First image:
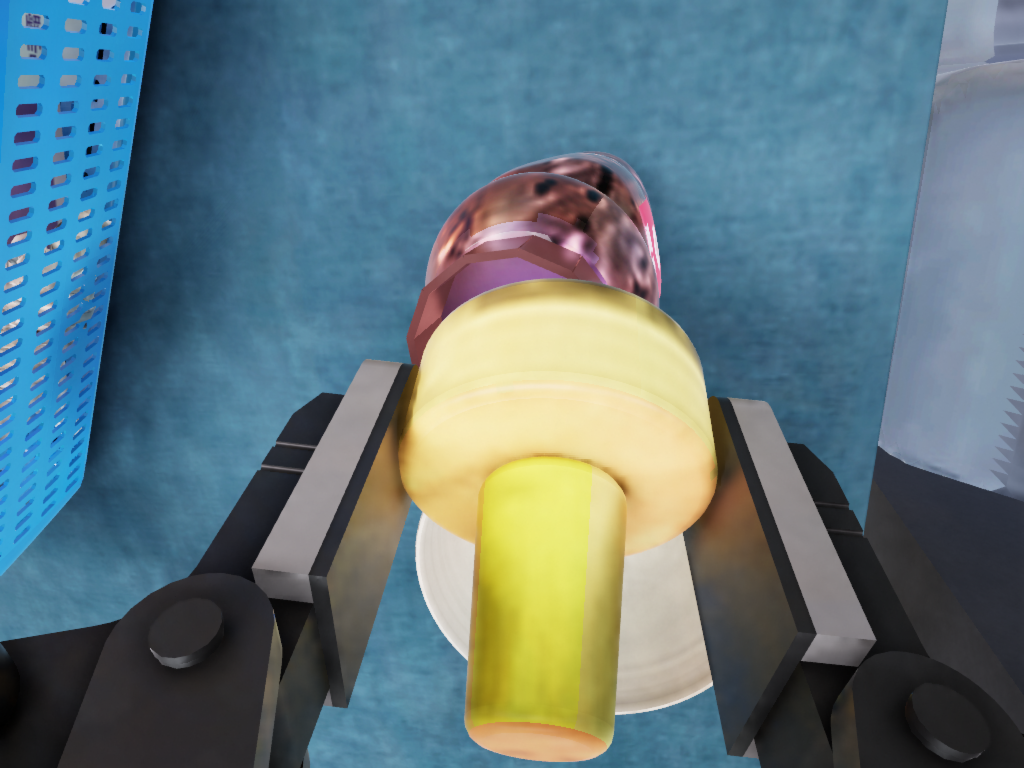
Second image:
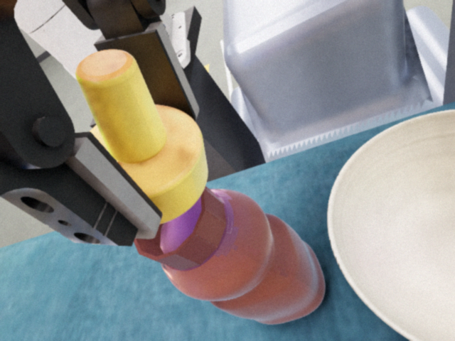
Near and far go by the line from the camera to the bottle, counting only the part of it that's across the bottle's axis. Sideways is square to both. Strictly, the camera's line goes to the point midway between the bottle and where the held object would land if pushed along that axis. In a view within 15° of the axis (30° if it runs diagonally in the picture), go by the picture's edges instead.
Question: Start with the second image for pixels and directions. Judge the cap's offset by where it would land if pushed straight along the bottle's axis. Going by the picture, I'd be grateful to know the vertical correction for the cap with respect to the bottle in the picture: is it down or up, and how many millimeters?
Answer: Down, 8.4 mm

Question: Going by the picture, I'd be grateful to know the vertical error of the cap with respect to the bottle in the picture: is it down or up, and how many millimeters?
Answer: Up, 8.4 mm

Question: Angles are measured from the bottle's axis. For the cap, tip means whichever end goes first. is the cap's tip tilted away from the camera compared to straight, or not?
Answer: yes

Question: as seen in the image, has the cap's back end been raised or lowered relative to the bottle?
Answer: it's been raised.

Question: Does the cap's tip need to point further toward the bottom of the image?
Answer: No

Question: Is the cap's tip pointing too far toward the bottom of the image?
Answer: Yes

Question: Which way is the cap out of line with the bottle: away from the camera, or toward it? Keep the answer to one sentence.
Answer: It is out of line away from the camera.

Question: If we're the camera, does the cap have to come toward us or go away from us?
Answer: toward us

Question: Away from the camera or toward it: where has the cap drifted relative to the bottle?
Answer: Away from it
